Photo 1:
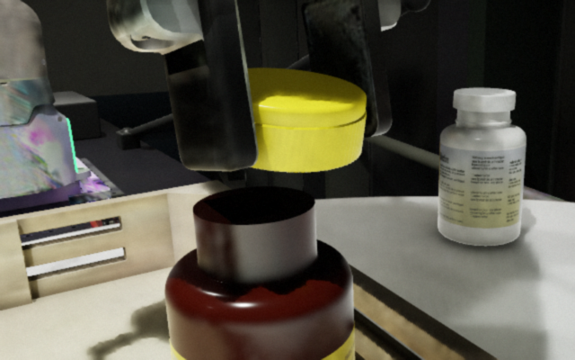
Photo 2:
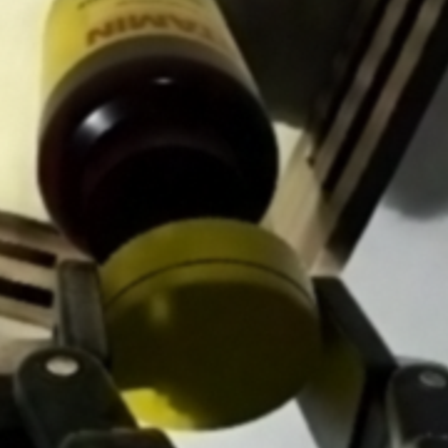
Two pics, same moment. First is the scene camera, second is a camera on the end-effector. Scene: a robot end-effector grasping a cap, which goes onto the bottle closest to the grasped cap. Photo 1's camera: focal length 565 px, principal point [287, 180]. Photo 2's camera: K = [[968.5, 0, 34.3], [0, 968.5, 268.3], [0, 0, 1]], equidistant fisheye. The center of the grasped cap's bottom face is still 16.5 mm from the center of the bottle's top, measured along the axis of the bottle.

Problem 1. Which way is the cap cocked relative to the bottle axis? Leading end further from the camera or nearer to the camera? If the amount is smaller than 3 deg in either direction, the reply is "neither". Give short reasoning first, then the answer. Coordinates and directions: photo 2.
Leading end at [200, 302]
10 mm back along its center line: [206, 344]
If it were straight, that would be at [207, 336]
The difference has a component of 8.4 px further from the camera
At about 4.66 px/mm, that's 8.4 / 4.66 = 1.8 mm
Its rear end leans asin(1.8 / 10) = 10° that way, so its leading end points nearer to the camera
So: Nearer

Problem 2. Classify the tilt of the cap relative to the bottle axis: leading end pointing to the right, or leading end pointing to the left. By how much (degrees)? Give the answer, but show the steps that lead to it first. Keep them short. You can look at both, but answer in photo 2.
Leading end at [200, 302]
10 mm back along its center line: [206, 344]
If it were straight, that would be at [207, 336]
The difference has a component of 2.6 px to the left
At about 5.87 px/mm, that's 2.6 / 5.87 = 0.4 mm
Its rear end leans asin(0.4 / 10) = 2° that way, so its leading end points to the right
So: 2 deg right

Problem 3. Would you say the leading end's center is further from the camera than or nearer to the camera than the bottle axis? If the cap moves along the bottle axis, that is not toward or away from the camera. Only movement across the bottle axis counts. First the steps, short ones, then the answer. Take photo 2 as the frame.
Photo 2: leading end at [200, 302], bottle at [168, 222]
Photo 1: leading end at [281, 141], bottle at [254, 203]
Let g be the gap along the axis, d the offset away from photo 2's camera, and s the offset to the right in photo 2
s ≈ 2.9 mm
In photo 2 it looks 15.1 mm out along the axis: 0.51 g + 0.86 d - 0.01 s = 15.1
In photo 1 it looks 15.0 mm out along the axis: 0.95 g - 0.18 d + 0.25 s = 15.0
Solving: g = 16.5 mm, d = 7.8 mm
So: Further

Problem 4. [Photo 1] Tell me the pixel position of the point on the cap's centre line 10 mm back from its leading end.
[285, 103]

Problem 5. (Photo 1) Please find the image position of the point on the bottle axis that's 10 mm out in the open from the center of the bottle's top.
[251, 166]

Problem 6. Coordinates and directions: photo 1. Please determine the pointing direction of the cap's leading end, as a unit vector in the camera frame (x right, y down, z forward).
[-0.08, 0.92, 0.39]

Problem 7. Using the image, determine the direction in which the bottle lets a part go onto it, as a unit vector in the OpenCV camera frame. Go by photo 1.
[0.05, 0.96, 0.27]

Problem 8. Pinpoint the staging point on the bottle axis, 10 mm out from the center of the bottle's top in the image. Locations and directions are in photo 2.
[173, 250]

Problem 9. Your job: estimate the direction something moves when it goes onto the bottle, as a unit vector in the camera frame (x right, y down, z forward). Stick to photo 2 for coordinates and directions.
[0.03, -0.54, 0.84]

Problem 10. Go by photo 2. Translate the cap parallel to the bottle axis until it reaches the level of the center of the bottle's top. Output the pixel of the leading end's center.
[190, 253]

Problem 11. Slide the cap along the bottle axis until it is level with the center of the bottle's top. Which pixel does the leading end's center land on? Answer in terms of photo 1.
[285, 204]

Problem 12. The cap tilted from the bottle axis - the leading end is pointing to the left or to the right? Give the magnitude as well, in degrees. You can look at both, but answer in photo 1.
7 deg left

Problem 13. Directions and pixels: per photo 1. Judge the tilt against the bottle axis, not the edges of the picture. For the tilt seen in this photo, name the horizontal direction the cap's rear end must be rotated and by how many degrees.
Left, 7°
